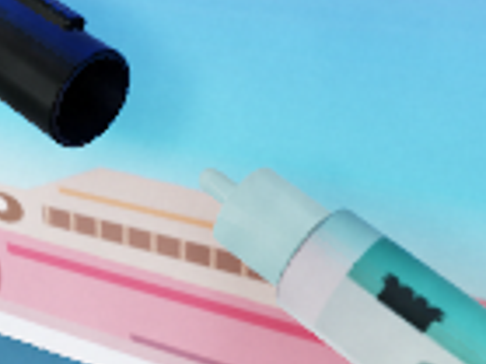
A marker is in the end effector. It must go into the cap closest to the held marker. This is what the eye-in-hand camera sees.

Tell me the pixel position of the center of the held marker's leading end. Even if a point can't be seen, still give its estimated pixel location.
[201, 173]

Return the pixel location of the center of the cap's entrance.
[92, 101]

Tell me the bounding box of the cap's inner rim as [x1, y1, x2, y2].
[57, 57, 125, 142]

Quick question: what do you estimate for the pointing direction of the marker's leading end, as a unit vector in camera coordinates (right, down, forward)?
[-0.77, -0.59, 0.25]

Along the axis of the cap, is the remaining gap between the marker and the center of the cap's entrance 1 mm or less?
no

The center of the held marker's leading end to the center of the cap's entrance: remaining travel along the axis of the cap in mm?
20.4 mm

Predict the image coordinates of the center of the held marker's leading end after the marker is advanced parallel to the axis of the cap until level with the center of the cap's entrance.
[94, 100]

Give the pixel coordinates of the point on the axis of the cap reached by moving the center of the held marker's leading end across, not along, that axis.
[200, 174]

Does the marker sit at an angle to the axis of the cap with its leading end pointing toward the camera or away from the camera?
away

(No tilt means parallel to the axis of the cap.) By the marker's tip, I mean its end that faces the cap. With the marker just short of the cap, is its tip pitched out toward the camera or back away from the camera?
Back away from the camera

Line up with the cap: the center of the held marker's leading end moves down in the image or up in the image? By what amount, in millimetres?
down, 0.3 mm

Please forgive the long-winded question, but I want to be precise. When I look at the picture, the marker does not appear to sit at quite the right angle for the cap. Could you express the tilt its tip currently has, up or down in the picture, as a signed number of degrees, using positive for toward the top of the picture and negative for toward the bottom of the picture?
+2°

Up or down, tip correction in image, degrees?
Down 2°

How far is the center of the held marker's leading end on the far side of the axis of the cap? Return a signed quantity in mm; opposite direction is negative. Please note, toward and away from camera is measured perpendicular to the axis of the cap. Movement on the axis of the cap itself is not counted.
0.2
